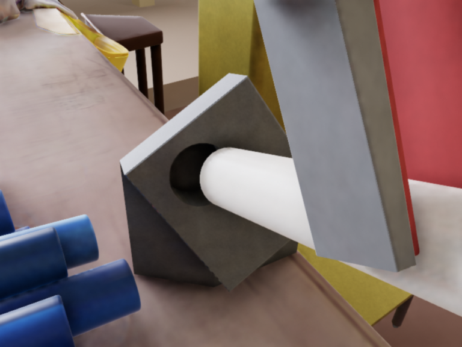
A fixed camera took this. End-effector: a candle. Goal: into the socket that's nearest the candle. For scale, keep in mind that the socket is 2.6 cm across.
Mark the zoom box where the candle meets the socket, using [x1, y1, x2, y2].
[150, 80, 330, 260]
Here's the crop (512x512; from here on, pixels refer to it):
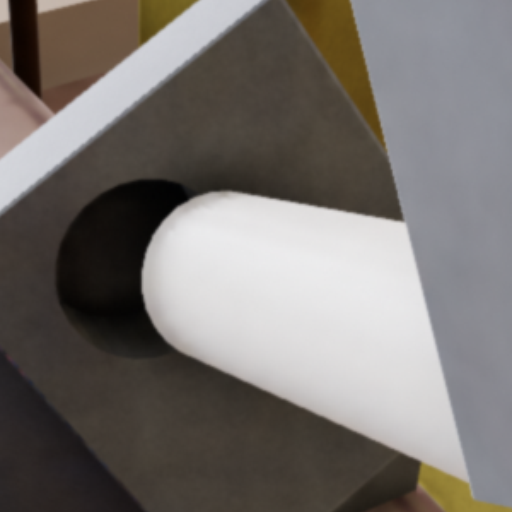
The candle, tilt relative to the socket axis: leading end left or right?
Left
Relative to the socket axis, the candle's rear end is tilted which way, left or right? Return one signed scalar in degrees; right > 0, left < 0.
10
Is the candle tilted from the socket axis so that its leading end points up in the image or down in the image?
Down
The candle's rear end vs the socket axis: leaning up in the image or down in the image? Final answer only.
Up
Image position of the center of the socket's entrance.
(147, 270)
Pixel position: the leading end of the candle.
(216, 274)
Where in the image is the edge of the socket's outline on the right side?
(235, 263)
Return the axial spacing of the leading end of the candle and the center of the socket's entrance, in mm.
6
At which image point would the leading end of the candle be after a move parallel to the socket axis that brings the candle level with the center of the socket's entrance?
(204, 264)
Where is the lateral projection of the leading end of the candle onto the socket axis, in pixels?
(157, 281)
